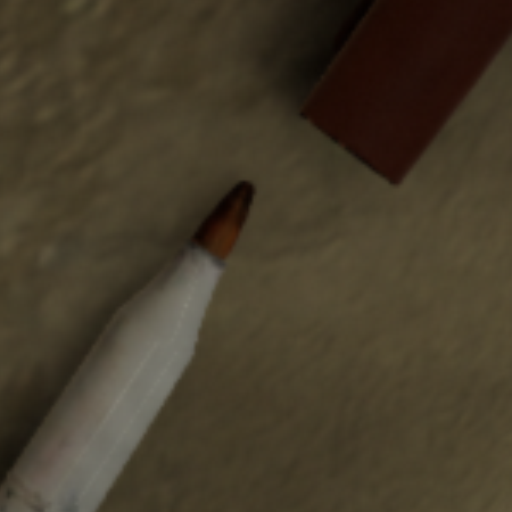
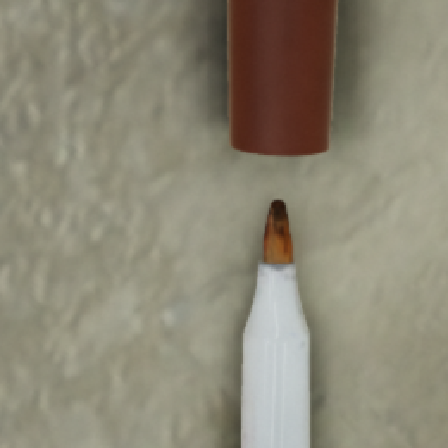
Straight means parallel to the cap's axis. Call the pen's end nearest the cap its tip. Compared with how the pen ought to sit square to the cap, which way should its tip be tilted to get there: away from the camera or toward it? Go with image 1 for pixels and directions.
Toward it
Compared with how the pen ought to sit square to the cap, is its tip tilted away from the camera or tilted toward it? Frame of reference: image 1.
Away from the camera
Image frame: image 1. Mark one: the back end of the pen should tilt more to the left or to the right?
left
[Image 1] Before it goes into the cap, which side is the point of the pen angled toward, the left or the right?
It's angled toward the left.
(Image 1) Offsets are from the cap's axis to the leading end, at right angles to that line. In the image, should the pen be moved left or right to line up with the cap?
Right
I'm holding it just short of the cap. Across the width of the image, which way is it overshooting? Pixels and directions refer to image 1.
To the left.
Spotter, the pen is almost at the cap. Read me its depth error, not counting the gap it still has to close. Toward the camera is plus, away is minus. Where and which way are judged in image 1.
-5.3 mm
